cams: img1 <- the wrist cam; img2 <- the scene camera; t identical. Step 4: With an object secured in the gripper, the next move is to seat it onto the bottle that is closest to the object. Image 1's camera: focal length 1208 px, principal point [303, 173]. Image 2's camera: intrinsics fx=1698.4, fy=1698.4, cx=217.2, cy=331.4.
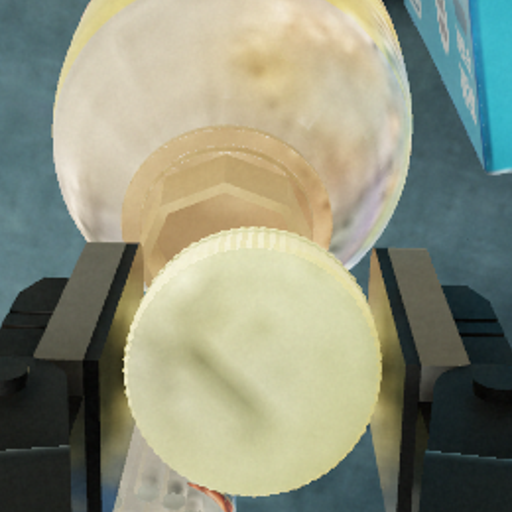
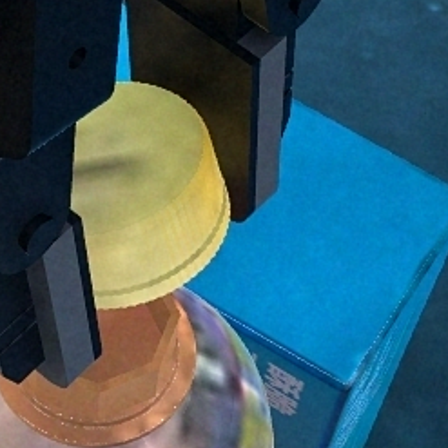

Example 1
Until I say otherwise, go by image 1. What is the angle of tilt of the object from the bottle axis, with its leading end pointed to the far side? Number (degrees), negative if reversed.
20
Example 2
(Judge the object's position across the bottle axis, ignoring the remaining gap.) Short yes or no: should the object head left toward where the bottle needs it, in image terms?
Yes
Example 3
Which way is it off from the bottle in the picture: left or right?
Right
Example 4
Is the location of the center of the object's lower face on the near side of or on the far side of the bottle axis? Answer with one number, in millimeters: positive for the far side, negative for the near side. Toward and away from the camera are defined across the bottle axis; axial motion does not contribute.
0
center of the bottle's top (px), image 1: [225, 264]
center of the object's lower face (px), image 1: [254, 347]
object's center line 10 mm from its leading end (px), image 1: [254, 365]
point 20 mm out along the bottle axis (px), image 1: [223, 338]
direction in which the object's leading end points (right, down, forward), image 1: [-0.04, -0.07, 1.00]
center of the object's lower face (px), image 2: [121, 225]
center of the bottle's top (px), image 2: [96, 315]
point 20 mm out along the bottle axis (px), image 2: [101, 249]
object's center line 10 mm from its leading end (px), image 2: [105, 174]
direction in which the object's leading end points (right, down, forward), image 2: [0.17, 0.62, 0.76]
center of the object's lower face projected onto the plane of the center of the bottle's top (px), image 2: [115, 298]
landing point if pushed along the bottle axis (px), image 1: [253, 264]
